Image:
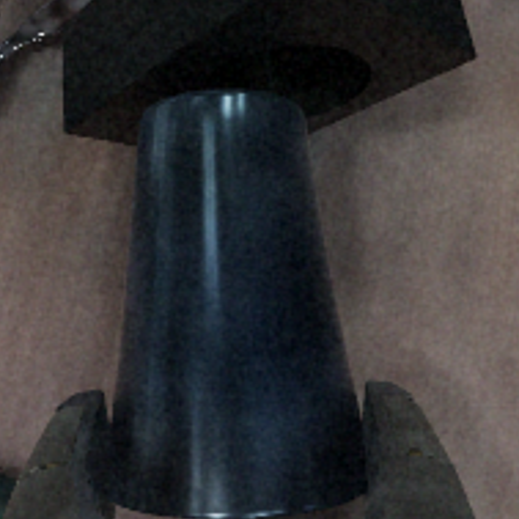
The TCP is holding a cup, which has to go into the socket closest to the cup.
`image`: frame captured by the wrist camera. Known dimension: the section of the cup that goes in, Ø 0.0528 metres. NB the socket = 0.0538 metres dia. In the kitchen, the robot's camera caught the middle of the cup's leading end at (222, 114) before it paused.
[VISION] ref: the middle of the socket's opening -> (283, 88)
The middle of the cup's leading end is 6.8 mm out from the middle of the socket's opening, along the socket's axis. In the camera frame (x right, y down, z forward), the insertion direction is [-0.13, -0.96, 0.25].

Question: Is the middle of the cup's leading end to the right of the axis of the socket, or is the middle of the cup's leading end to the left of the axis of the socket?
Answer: left

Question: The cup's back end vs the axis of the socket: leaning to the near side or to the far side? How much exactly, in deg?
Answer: far side, 4°

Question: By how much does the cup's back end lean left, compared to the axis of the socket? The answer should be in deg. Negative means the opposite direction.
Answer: 5

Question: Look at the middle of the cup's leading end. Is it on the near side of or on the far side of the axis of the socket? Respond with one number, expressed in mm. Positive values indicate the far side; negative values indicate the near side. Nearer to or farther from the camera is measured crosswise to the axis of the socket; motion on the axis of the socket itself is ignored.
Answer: -3

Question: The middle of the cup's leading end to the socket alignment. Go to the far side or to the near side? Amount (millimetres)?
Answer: far side, 3 mm

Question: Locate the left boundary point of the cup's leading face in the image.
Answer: (143, 119)

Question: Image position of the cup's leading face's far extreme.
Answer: (229, 137)

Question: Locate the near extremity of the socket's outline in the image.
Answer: (282, 46)

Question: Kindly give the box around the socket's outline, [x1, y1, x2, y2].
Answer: [195, 44, 371, 123]

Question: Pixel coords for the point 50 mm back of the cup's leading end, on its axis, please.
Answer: (227, 285)

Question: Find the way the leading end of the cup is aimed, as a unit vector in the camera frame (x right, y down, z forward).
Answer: [-0.04, -0.98, 0.18]

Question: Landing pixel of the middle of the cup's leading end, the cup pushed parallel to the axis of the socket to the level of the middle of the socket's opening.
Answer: (220, 93)

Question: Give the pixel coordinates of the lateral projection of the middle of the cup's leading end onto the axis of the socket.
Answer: (286, 109)
